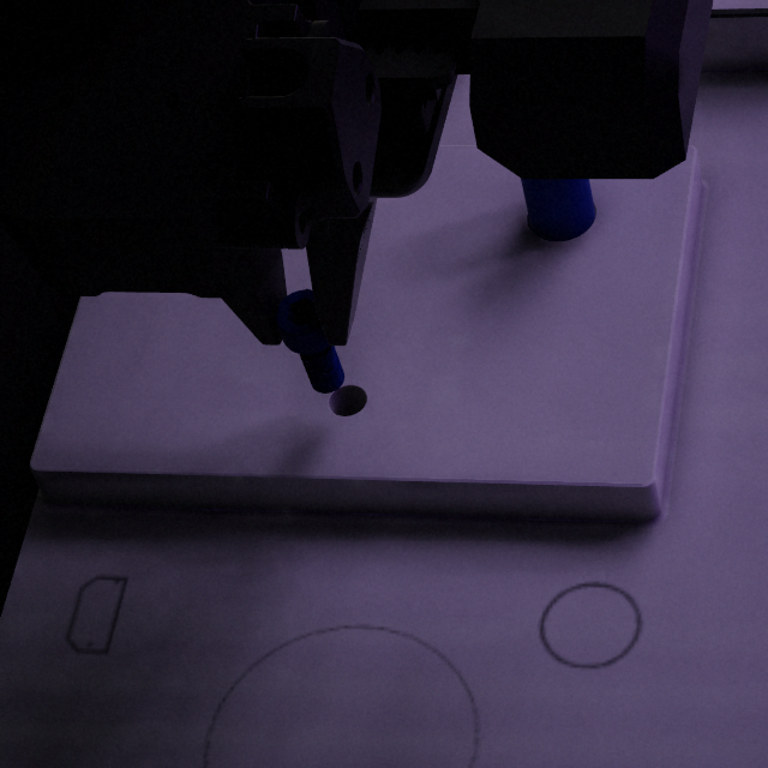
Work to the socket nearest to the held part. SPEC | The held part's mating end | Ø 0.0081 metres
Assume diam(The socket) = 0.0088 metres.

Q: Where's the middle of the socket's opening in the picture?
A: [347, 400]

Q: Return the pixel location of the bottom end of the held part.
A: [328, 380]

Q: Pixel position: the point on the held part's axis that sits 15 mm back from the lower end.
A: [314, 344]

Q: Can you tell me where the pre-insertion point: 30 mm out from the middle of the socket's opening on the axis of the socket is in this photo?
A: [322, 319]

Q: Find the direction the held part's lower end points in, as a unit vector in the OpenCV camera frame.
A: [0.19, 0.53, 0.82]

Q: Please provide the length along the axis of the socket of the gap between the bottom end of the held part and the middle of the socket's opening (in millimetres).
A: 11.1

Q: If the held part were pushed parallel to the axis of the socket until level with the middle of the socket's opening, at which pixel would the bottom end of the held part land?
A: [337, 409]

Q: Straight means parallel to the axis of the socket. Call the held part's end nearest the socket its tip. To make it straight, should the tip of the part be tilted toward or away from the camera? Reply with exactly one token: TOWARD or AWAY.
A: TOWARD

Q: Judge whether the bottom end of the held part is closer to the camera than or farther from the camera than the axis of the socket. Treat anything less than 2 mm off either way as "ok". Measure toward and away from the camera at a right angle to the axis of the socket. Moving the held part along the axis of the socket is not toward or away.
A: ok
